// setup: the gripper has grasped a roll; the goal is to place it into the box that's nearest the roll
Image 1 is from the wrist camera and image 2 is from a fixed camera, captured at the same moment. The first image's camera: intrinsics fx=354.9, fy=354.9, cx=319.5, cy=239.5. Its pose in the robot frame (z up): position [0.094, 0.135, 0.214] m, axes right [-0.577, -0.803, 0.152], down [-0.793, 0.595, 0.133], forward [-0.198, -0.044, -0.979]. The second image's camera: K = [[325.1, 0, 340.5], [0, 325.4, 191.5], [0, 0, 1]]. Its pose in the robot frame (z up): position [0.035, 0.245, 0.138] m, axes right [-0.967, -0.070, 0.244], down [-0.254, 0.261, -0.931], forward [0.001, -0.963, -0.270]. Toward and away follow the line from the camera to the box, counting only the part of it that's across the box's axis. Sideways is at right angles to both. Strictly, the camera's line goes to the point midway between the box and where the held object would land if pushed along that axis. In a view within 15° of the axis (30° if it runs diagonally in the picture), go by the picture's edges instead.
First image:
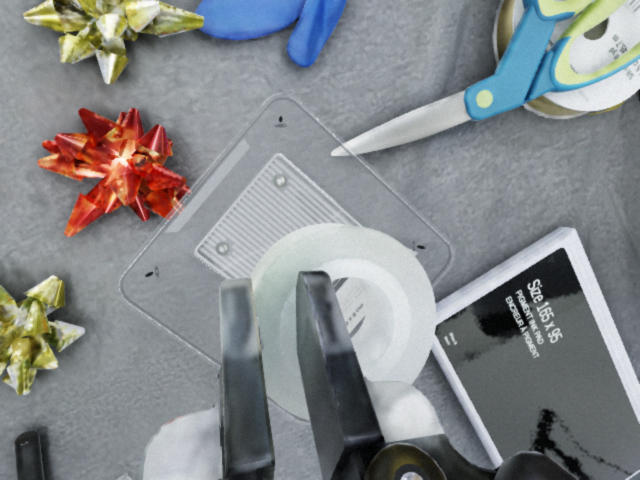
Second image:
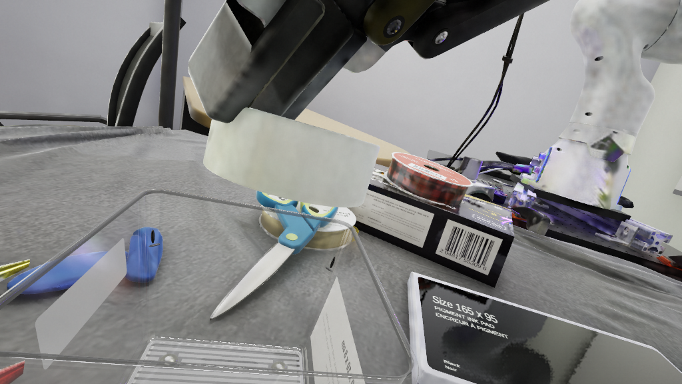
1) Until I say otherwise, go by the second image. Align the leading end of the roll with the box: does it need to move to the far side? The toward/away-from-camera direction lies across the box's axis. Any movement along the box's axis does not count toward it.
no
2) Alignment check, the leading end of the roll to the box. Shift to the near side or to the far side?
near side
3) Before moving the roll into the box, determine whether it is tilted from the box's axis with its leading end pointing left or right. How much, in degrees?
2.5° left
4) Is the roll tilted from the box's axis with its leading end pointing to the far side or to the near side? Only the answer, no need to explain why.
near side
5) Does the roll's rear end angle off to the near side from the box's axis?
no
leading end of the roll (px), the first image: (327, 307)
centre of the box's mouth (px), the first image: (296, 270)
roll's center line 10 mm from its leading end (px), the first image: (337, 316)
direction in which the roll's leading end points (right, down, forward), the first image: [-0.25, -0.09, 0.96]
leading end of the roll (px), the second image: (287, 180)
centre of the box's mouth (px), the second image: (244, 254)
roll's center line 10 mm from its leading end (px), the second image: (294, 151)
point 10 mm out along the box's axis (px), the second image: (249, 228)
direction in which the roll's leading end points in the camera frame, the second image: [-0.27, 0.95, 0.17]
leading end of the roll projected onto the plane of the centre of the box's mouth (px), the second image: (270, 257)
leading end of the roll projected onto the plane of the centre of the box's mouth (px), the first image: (315, 283)
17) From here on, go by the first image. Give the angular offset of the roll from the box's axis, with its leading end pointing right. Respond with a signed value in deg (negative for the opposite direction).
-6.3
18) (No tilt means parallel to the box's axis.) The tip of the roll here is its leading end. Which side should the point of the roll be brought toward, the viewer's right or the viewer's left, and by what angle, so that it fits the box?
The viewer's right, 6.3°
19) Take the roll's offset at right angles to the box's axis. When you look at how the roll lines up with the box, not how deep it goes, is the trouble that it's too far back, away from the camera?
Yes
